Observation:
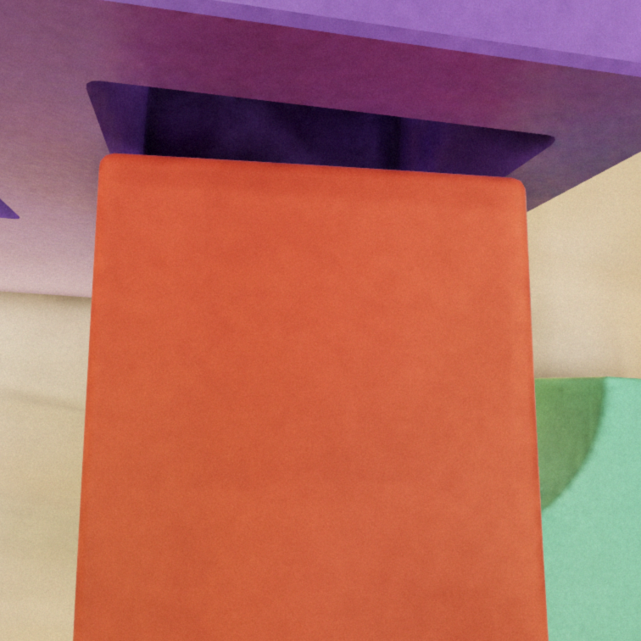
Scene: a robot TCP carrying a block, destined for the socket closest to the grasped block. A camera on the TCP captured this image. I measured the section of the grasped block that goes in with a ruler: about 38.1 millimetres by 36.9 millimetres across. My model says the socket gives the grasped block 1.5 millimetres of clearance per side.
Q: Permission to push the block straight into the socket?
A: Yes. It's lined up and straight, so push it straight in.
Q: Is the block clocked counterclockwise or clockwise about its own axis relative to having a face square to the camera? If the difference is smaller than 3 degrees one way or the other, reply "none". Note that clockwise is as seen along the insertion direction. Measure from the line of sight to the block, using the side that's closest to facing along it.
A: Clockwise
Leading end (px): [290, 228]
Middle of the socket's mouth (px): [293, 195]
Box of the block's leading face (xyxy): [92, 142, 530, 271]
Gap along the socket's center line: 3.8 mm
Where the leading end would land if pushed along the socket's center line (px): [292, 196]
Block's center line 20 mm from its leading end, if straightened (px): [282, 401]
